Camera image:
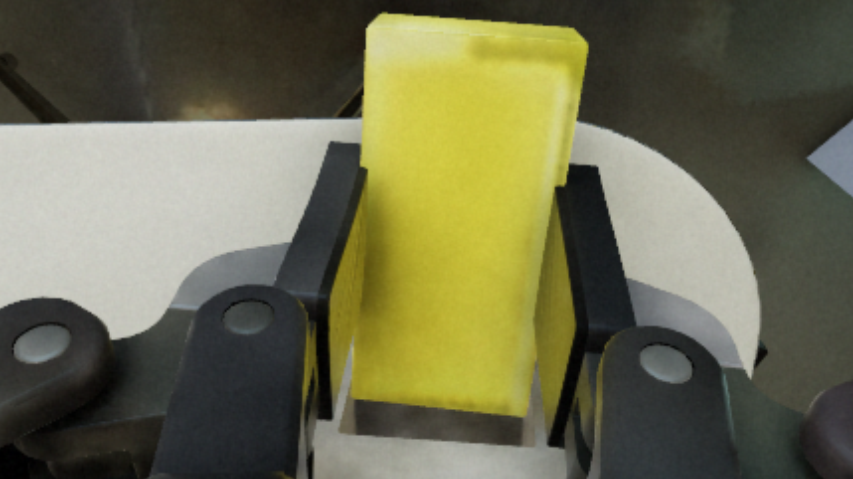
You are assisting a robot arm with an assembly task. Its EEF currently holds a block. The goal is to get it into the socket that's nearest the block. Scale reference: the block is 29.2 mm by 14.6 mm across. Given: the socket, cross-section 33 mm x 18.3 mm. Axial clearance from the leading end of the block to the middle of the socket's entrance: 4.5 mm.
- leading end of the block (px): (439, 383)
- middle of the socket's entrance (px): (438, 405)
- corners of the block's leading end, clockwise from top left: (362, 352), (521, 368), (526, 419), (350, 399)
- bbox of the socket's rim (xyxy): [337, 368, 536, 447]
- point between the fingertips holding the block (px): (458, 201)
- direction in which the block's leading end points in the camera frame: [-0.06, 0.91, 0.42]
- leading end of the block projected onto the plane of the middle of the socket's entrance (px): (438, 404)
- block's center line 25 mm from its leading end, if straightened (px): (444, 256)

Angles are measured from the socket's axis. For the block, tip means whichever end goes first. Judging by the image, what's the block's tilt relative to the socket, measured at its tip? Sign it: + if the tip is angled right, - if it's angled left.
-2.9°

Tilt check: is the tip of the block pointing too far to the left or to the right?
left

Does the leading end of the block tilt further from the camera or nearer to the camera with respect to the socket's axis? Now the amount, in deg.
2.2 deg nearer

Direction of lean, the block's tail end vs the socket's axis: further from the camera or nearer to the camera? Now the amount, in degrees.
2.2 deg further

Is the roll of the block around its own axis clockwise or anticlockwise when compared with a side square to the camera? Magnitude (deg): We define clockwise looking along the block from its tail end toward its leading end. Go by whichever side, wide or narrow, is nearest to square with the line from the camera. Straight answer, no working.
1.1 deg anticlockwise
